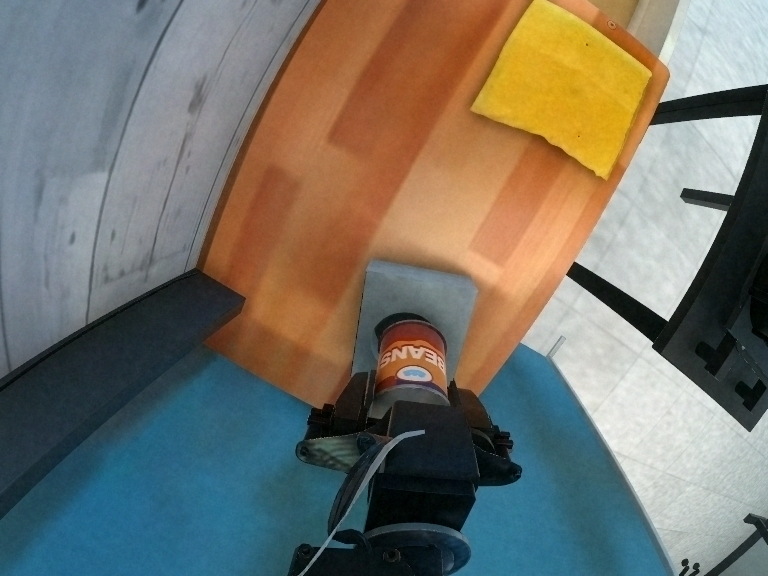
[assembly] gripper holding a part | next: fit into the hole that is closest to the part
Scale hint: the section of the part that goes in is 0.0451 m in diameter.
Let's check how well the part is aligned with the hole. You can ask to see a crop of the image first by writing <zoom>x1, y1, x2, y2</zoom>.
<zoom>340, 290, 510, 460</zoom>
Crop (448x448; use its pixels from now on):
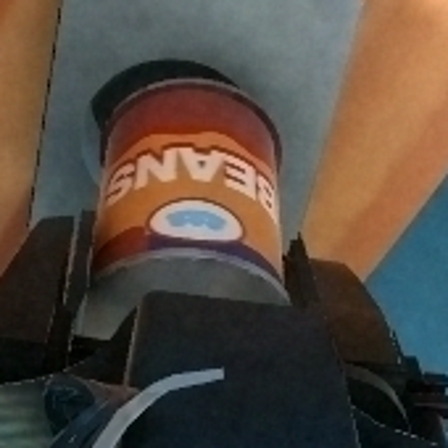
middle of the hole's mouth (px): [170, 142]
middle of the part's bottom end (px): [190, 152]
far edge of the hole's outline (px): [168, 219]
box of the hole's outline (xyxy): [80, 59, 260, 219]
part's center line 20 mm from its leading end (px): [188, 207]
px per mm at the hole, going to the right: 4.0
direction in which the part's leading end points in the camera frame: [0.09, -0.50, 0.86]

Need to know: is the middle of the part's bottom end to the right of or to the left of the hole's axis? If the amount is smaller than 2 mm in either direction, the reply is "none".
right

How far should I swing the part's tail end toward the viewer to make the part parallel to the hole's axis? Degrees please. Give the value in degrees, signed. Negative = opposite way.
11.6

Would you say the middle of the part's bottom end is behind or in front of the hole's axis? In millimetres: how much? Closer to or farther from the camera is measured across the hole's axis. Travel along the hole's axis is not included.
behind, 0.1 mm

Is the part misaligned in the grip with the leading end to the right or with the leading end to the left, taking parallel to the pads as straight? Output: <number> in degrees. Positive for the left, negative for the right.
-0.1

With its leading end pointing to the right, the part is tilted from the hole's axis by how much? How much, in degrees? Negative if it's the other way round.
0.6

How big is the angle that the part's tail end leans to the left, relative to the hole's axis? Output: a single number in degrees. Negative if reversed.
0.6
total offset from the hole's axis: 5.1 mm
